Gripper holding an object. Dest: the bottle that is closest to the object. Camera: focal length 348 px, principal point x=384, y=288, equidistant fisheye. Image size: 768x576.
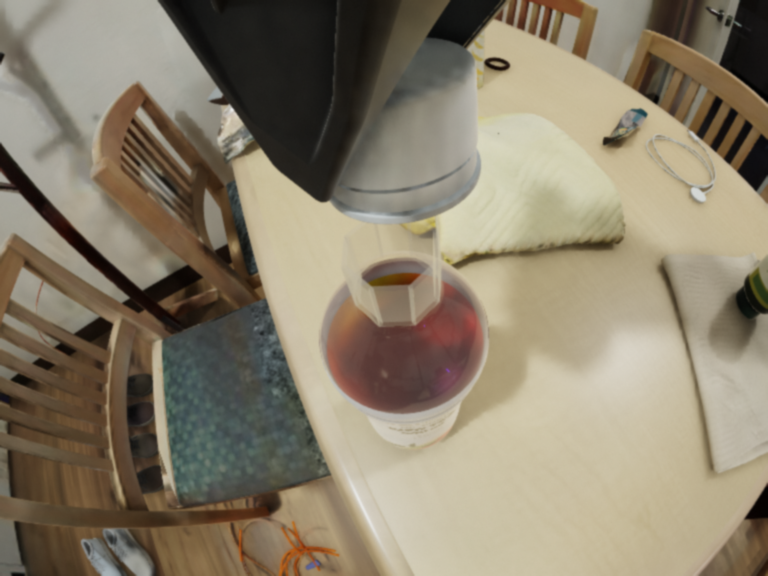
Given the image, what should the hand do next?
Swing the object's upper end 3 degrees right and 3 degrees closer to the camera, pivoting on its leading end. Move the object 4.9 mm left and 2.7 mm closer to the camera. Then guide it straight on.
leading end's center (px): x=401, y=169
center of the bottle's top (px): x=390, y=247
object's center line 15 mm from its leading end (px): x=388, y=104
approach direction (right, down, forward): [0.12, 0.51, 0.85]
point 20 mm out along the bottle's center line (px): x=379, y=187
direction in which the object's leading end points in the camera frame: [0.18, 0.55, 0.82]
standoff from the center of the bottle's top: 21.9 mm
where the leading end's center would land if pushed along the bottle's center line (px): x=408, y=236
